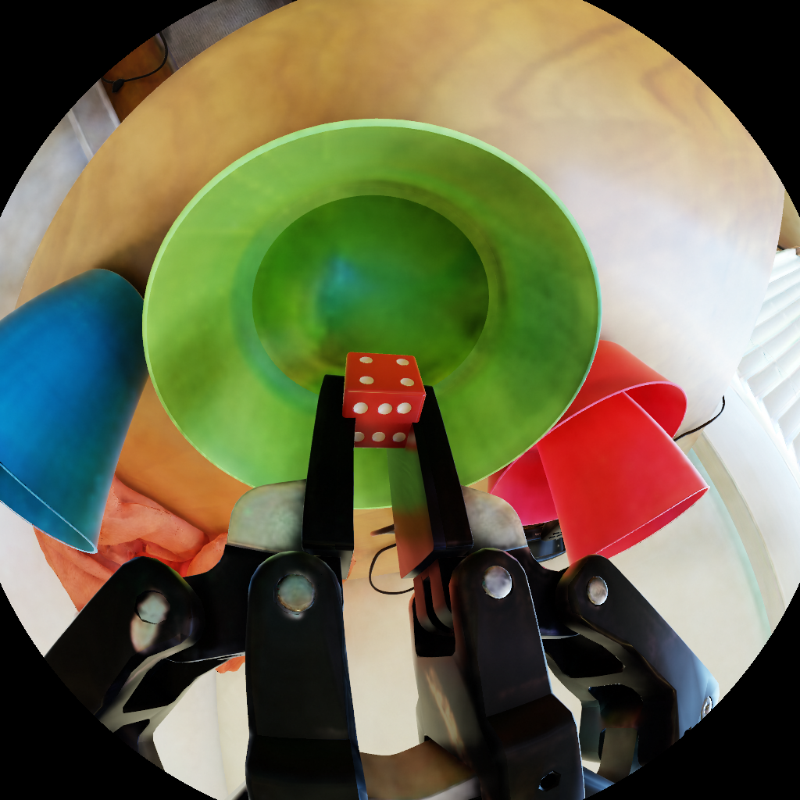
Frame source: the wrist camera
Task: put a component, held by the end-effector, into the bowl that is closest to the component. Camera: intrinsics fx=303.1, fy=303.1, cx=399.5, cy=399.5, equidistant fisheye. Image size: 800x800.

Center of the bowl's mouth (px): [377, 400]
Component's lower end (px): [377, 380]
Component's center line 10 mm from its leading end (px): [381, 407]
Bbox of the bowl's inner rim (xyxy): [146, 126, 595, 506]
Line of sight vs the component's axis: 33 degrees
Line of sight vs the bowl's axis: 44 degrees
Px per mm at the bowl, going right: 4.1
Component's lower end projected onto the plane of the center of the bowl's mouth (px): [376, 377]
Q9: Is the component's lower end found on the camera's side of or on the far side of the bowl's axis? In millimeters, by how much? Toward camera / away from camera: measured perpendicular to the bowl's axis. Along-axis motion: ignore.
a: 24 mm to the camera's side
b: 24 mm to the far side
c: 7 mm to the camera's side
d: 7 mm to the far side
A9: c
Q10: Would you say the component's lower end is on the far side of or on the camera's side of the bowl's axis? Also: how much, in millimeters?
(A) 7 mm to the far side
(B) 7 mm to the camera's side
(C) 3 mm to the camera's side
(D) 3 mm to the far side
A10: B
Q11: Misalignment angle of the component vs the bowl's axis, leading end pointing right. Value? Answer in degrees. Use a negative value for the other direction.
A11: -1
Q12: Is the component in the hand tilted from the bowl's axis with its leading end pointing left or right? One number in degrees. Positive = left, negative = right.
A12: +1
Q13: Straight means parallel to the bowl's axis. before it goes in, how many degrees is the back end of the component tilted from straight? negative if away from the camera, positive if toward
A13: +7°
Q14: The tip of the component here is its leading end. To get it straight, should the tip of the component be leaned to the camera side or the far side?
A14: Lean it 7° to the camera side.
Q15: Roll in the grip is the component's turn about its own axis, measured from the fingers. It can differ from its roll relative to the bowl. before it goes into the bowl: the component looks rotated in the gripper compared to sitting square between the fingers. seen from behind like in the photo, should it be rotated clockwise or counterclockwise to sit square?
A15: clockwise
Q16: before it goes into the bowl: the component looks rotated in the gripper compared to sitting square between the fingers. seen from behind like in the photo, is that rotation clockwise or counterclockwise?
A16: counterclockwise
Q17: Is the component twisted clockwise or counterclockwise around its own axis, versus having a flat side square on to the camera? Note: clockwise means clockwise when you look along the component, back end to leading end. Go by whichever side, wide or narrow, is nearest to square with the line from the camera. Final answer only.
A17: Clockwise
